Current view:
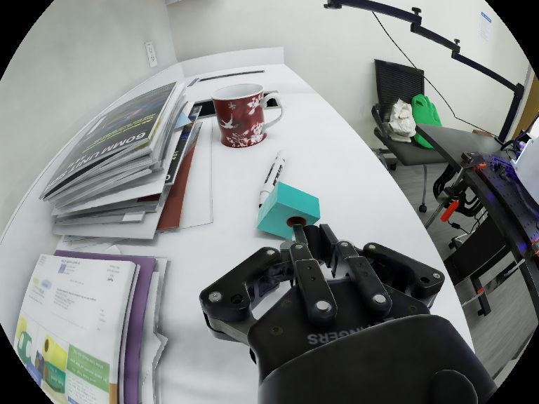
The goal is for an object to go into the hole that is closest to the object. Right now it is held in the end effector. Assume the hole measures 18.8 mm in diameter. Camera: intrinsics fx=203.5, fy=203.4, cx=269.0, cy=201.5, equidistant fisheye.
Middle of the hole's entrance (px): (296, 222)
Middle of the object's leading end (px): (309, 229)
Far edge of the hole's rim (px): (296, 228)
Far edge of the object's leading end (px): (309, 234)
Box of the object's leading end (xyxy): [300, 224, 319, 234]
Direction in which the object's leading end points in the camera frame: [-0.01, -0.78, 0.62]
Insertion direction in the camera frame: [0.09, -0.74, 0.67]
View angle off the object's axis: 60°
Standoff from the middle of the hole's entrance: 11.6 mm
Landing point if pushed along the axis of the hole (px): (309, 219)
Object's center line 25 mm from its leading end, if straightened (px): (310, 254)

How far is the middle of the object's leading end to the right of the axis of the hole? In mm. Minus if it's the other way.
12.0

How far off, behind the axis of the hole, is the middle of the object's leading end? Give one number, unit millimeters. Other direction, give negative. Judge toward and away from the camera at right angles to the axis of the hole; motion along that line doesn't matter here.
-4.8

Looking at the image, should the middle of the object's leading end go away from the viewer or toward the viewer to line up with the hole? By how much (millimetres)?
Away, 4.8 mm
